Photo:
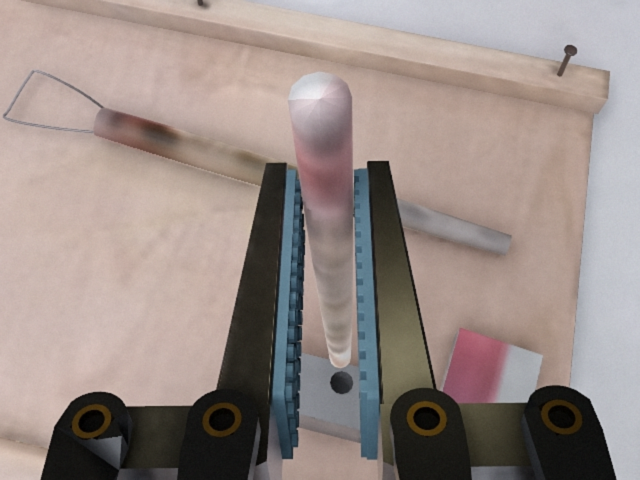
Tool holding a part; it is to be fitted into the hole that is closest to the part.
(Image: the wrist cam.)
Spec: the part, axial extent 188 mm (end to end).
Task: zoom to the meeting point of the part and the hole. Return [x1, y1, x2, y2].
[280, 320, 380, 420]
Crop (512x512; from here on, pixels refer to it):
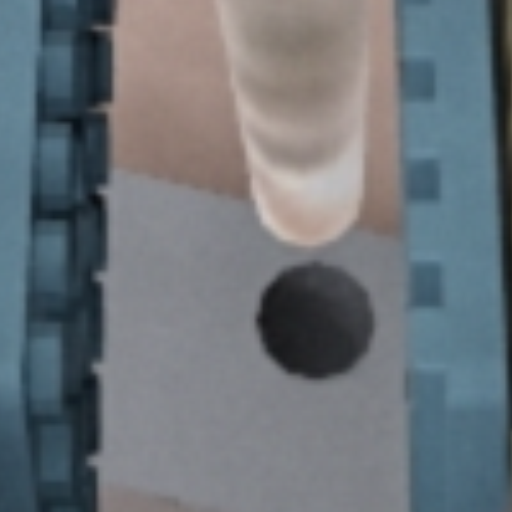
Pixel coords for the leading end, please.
[308, 192]
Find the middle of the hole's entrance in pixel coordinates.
[315, 320]
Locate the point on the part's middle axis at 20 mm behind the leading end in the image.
[303, 128]
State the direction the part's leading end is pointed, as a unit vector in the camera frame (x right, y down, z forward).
[0.04, 0.38, 0.92]
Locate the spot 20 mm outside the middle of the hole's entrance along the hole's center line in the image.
[328, 264]
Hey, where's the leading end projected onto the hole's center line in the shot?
[339, 219]
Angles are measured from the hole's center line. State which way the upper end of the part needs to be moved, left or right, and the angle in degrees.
Right, 4 degrees
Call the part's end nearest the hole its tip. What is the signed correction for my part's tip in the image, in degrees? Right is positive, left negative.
-4°
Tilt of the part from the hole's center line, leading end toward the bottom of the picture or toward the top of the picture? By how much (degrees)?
1° up
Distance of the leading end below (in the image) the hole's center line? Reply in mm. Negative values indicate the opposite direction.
-2.1
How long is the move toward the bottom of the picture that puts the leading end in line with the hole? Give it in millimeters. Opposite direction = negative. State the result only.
2.1
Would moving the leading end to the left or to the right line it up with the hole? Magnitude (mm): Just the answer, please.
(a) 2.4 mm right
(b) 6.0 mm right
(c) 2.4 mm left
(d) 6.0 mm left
a
